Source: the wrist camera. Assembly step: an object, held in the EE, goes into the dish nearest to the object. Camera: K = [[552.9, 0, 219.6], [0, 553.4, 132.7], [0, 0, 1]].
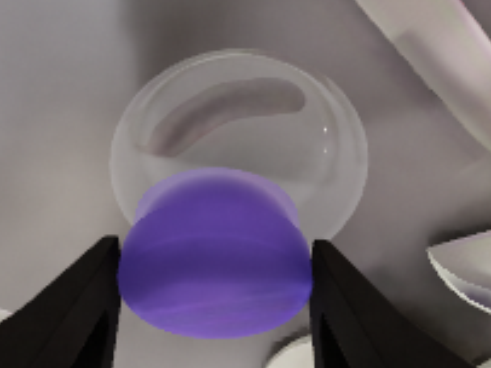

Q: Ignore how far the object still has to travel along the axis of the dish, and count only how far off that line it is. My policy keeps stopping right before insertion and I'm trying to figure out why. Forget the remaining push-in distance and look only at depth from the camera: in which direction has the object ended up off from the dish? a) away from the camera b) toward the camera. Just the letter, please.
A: a
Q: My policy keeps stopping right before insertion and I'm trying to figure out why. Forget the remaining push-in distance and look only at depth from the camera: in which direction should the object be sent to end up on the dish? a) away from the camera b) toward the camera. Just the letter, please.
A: b
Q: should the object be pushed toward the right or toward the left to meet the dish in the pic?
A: toward the right
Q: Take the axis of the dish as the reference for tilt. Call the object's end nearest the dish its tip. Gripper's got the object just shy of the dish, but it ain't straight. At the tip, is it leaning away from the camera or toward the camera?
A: Toward
